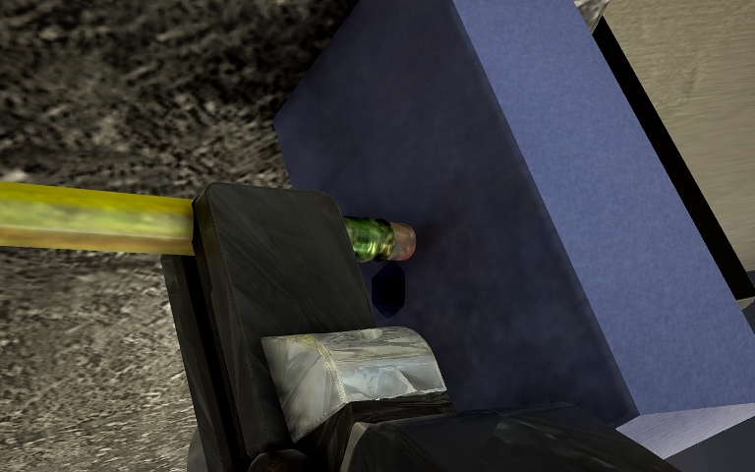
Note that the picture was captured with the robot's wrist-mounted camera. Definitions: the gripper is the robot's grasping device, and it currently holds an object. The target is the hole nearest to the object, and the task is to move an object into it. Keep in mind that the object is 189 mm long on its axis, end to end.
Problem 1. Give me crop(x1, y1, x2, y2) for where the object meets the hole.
crop(290, 110, 530, 350)
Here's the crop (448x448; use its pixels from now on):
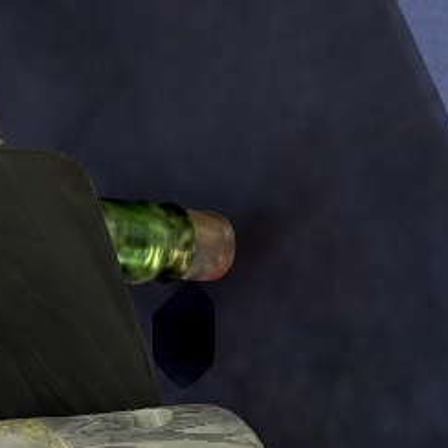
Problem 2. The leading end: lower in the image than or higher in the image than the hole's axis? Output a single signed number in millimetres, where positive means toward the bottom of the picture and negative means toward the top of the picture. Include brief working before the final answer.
Leading end at [217, 246], hole at [182, 331]
Gap along the axis ≈ 2.9 mm
Pushed straight in, it lands at [241, 248]
Its miss has a component of 86.0 px toward the top of the picture
Scale that way ≈ 10.7 px/mm
Offset = 86.0 / 10.7 = 8.0 mm
Answer: -8.0
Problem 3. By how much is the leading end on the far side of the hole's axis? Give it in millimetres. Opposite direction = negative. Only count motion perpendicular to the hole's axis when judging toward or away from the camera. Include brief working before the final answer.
Leading end at [217, 246], hole at [182, 331]
Gap along the axis ≈ 2.9 mm
Pushed straight in, it lands at [241, 248]
Its miss has a component of 54.8 px to the near side
Scale that way ≈ 6.72 px/mm
Offset = 54.8 / 6.72 = 8.2 mm
Answer: -8.2
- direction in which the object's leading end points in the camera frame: [0.79, 0.06, 0.61]
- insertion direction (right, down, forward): [0.80, 0.06, 0.60]
